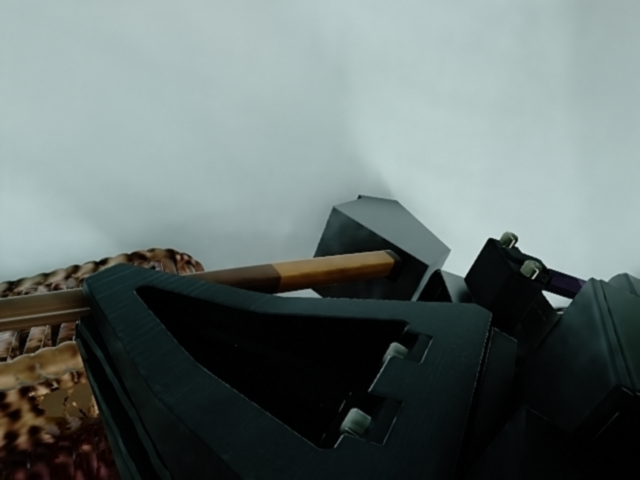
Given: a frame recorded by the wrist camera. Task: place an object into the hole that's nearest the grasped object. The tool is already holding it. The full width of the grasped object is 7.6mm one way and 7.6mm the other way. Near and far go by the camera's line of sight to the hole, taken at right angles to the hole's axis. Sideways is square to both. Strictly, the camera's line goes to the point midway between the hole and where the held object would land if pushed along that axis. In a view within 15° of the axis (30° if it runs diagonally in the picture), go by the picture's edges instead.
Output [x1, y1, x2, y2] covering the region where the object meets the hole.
[340, 210, 440, 310]
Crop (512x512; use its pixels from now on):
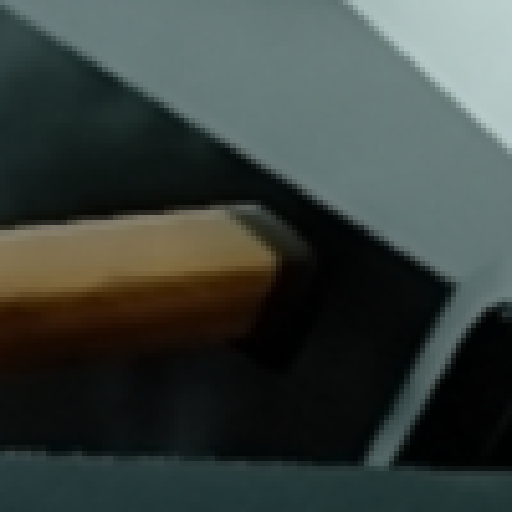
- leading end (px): (274, 267)
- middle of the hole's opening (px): (261, 307)
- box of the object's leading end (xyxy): [219, 196, 331, 339]
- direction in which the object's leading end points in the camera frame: [0.74, -0.05, 0.67]
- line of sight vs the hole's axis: 30 degrees
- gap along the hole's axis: 1.4 mm
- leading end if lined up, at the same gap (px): (252, 312)
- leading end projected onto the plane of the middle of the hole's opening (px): (282, 263)
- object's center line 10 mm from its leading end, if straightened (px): (213, 302)

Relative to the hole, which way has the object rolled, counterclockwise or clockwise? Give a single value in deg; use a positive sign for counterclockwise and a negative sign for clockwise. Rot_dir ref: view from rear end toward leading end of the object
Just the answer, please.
0

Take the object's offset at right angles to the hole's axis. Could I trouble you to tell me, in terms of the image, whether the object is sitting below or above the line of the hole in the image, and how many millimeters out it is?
Above, 2.0 mm

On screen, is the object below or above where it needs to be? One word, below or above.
above

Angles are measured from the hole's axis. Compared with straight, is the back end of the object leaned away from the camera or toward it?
Away from the camera

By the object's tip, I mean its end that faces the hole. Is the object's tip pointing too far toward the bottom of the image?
Yes

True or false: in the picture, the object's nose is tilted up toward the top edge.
False

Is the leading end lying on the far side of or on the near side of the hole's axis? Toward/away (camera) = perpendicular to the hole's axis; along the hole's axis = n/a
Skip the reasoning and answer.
near side

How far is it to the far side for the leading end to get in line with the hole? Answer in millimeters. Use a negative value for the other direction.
3.5
